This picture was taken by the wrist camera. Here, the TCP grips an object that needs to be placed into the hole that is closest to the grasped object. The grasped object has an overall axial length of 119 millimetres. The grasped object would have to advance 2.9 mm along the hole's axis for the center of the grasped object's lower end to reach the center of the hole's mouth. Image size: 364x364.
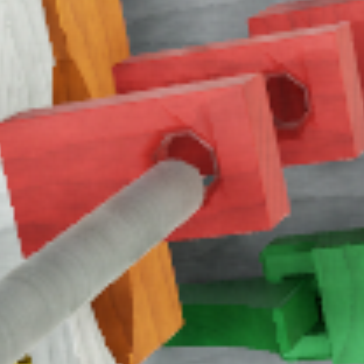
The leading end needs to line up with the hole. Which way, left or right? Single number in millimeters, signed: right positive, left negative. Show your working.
Leading end at (189, 177), hole at (179, 168)
Gap along the axis ≈ 2.9 mm
Pushed straight in, it lands at (196, 172)
Its miss has a component of 17.4 px right
Scale that way ≈ 7.14 px/mm
Offset = 17.4 / 7.14 = 2.4 mm
Final answer: -2.4
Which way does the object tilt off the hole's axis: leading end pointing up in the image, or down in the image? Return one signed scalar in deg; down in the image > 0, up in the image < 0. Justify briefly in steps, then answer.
Leading end at (189, 177)
50 mm back along its center line: (45, 290)
If it were straight, that would be at (38, 284)
The difference has a component of 4.9 px down in the image
At about 8.58 px/mm, that's 4.9 / 8.58 = 0.6 mm
Its back end leans asin(0.6 / 50) = 1° that way, so its leading end points up in the image
Final answer: -1
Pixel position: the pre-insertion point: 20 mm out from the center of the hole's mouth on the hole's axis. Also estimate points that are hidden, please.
(125, 205)
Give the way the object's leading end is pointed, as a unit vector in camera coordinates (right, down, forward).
[0.46, -0.27, 0.85]
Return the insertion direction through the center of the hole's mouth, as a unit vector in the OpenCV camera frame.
[0.47, -0.25, 0.85]
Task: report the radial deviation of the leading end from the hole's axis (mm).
2.5
